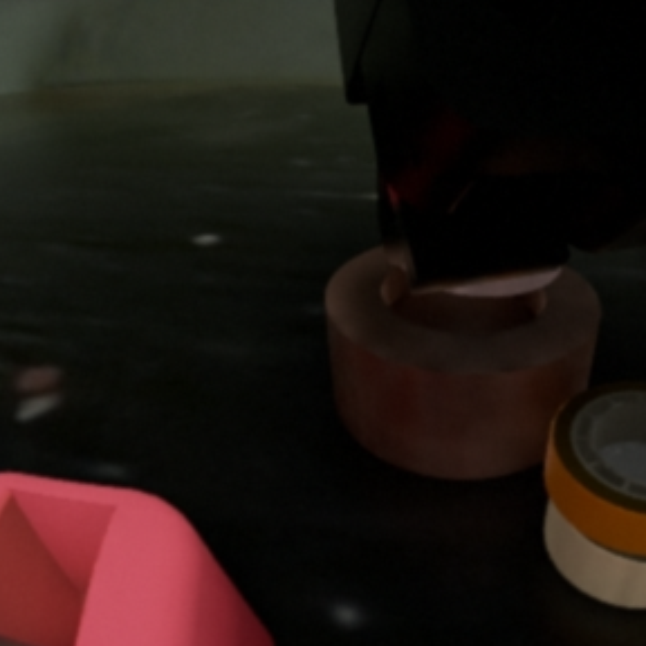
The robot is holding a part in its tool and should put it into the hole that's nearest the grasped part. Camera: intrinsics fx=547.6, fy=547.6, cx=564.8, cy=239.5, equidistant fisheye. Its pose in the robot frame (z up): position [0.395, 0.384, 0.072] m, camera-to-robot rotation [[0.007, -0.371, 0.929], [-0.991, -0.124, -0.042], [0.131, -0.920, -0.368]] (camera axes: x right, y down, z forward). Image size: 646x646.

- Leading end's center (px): [479, 258]
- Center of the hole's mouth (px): [463, 289]
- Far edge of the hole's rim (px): [466, 255]
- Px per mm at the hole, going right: 3.6
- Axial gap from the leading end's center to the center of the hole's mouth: 10.1 mm
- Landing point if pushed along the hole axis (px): [477, 291]

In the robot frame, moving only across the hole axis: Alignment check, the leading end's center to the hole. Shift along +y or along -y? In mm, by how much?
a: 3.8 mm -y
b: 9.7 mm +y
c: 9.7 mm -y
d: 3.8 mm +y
d

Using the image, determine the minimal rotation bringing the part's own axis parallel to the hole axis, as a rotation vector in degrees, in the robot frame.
[1, 0, 0]

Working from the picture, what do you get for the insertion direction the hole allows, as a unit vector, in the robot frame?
[0.00, 0.00, -1.00]

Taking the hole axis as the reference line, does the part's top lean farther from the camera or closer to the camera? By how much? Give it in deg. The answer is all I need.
0°
